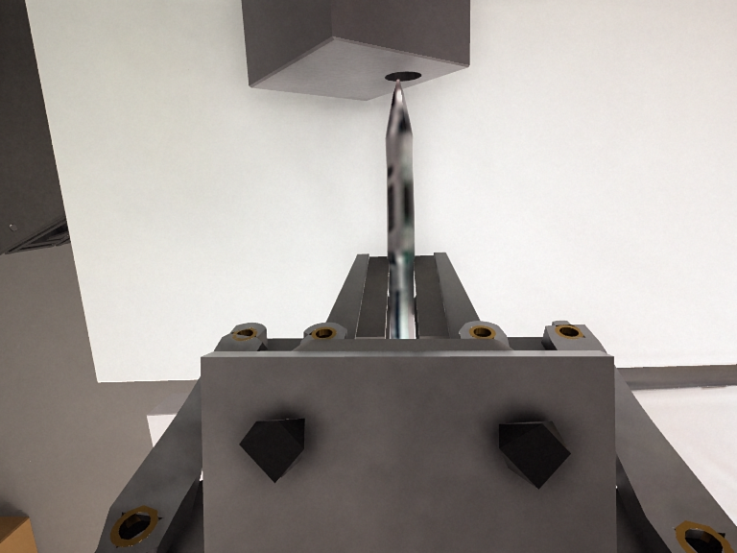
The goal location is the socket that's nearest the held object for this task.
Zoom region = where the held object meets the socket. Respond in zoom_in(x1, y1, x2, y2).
zoom_in(330, 60, 460, 190)
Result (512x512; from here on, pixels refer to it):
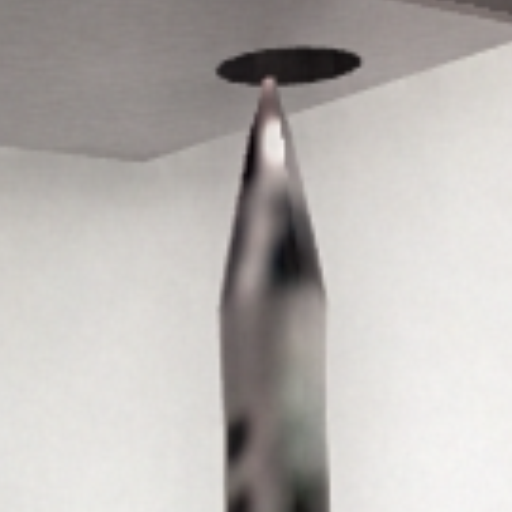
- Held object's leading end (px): (269,79)
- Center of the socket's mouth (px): (288,67)
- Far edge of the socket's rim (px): (288,85)
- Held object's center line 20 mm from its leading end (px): (272,317)
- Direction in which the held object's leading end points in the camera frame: [-0.03, -0.98, -0.19]
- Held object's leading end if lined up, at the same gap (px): (288,68)
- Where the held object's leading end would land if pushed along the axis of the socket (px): (269,78)
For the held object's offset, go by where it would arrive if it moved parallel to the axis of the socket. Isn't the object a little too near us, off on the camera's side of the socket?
No
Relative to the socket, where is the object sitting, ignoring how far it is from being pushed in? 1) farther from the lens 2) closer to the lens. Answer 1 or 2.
1
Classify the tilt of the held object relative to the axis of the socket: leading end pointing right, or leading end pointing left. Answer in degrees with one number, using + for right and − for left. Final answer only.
1
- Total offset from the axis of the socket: 3.7 mm
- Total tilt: 1°
